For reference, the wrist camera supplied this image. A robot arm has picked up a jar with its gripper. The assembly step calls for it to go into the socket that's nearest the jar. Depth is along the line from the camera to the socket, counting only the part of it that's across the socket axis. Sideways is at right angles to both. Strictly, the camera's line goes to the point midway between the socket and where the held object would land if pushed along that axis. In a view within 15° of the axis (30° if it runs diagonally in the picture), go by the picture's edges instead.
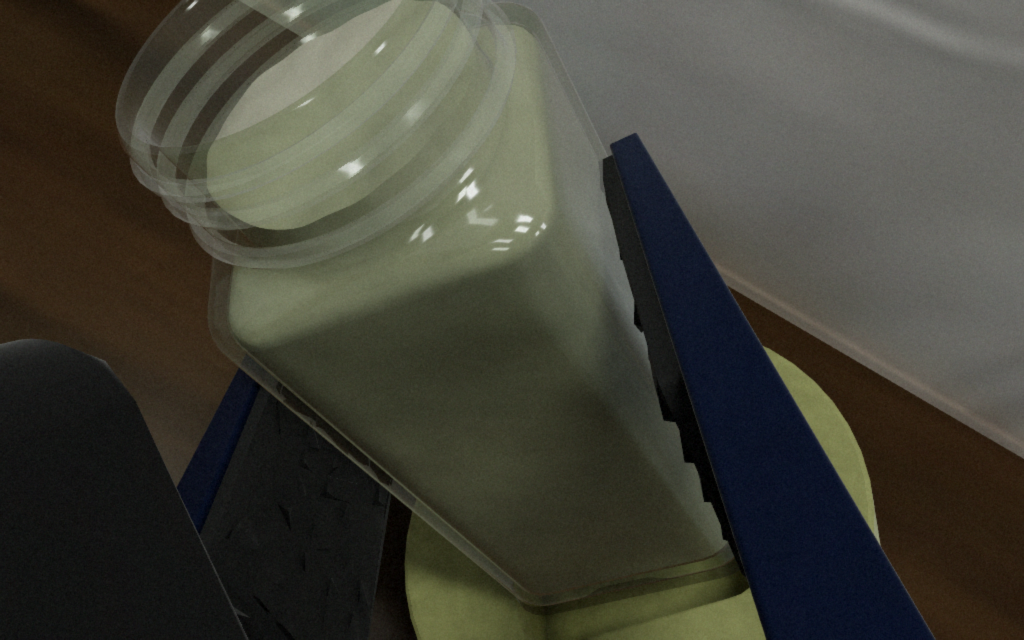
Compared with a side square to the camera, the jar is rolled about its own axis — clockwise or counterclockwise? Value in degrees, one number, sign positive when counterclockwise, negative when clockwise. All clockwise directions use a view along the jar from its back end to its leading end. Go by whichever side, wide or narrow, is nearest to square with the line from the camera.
-26

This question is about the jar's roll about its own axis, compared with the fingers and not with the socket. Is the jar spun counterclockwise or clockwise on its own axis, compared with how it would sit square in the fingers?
Clockwise

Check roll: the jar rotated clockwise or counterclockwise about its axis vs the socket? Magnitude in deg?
Clockwise, 5 degrees

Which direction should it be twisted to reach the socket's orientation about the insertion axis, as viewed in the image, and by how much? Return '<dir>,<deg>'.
counterclockwise,5

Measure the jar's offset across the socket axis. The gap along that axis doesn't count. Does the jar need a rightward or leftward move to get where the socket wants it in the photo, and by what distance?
Leftward, 2.4 mm

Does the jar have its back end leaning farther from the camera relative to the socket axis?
No

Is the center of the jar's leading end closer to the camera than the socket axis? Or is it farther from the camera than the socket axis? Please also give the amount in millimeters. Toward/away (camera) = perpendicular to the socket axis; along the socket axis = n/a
Farther, 0.6 mm

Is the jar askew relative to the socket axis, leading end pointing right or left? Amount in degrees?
Right, 4 degrees

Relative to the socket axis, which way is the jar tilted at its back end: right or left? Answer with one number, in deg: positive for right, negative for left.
-4
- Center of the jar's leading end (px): [618, 481]
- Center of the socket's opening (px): [618, 509]
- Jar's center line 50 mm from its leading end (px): [495, 318]
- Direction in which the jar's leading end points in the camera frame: [0.41, 0.56, 0.72]
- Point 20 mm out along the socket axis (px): [584, 451]
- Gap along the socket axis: 6.9 mm
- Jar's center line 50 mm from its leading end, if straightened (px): [514, 297]
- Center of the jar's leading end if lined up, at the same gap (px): [607, 490]
